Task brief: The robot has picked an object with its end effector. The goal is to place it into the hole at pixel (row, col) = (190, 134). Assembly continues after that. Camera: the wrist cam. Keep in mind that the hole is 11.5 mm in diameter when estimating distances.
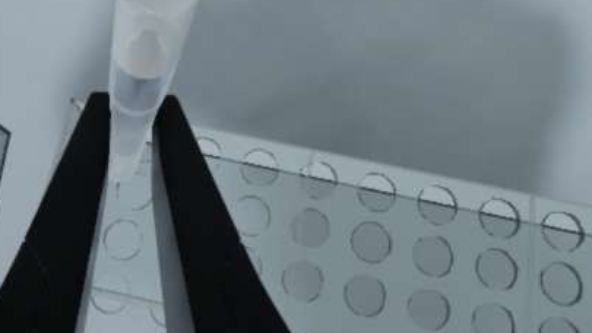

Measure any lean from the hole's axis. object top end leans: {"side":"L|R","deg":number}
{"side":"R","deg":11}

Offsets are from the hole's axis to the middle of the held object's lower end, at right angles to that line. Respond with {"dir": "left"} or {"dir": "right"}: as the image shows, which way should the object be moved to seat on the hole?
{"dir": "right"}

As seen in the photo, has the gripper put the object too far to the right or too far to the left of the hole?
It has put it too far to the left.

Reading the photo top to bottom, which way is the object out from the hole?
Toward the top

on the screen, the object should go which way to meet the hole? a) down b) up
a

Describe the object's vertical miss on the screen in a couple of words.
Too far up
